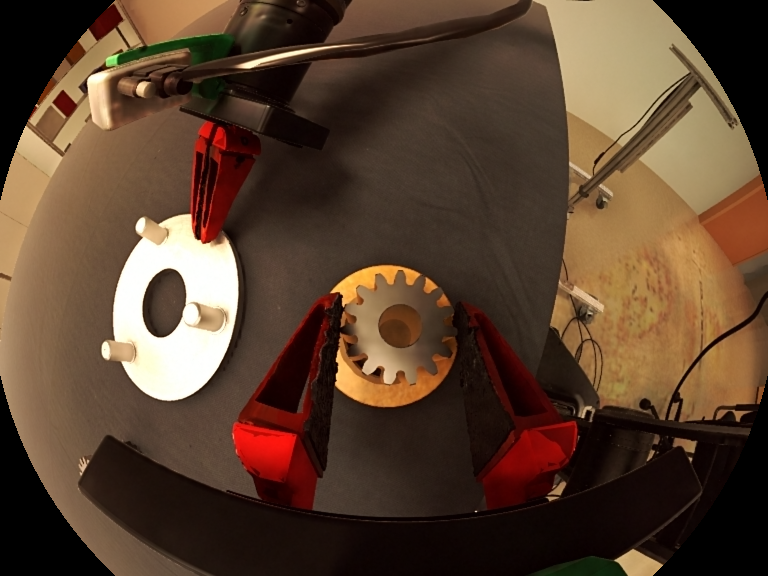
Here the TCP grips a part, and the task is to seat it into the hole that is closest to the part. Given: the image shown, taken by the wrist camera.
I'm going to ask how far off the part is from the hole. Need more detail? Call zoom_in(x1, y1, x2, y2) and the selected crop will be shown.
zoom_in(280, 240, 490, 450)
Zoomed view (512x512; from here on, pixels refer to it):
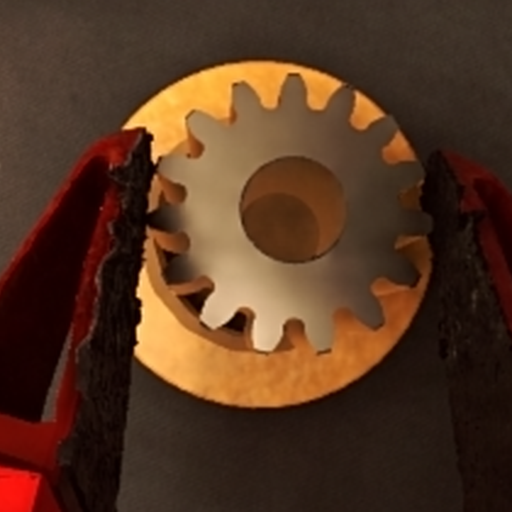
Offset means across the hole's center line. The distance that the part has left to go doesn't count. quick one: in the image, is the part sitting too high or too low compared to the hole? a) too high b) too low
b
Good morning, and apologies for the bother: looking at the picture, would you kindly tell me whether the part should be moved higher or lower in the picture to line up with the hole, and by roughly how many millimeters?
Higher, by 1.6 mm
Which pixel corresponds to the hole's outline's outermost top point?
(260,125)
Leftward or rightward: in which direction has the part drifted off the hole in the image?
Rightward
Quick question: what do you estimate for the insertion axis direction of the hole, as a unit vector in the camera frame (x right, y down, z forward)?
[0.01, 0.24, 0.97]
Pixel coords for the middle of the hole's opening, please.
(260,231)
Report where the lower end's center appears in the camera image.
(278,234)
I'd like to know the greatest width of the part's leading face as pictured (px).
230 px
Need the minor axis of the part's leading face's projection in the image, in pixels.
225 px
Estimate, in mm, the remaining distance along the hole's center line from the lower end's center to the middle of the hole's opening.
Unclear when looking along the axis: about 7 to 21 mm. A look from the side would settle it.
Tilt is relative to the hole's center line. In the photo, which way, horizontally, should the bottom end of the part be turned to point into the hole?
Right
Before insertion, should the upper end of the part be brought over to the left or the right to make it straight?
left
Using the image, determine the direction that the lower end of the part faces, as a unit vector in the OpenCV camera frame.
[-0.06, 0.31, 0.95]
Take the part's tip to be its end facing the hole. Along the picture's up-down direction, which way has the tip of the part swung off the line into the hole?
Downward
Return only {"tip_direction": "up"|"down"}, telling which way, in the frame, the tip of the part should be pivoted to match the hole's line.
{"tip_direction": "up"}
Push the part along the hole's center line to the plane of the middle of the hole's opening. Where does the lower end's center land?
(276,238)
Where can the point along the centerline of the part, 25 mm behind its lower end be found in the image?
(294,209)
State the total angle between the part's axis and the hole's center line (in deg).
5.5°
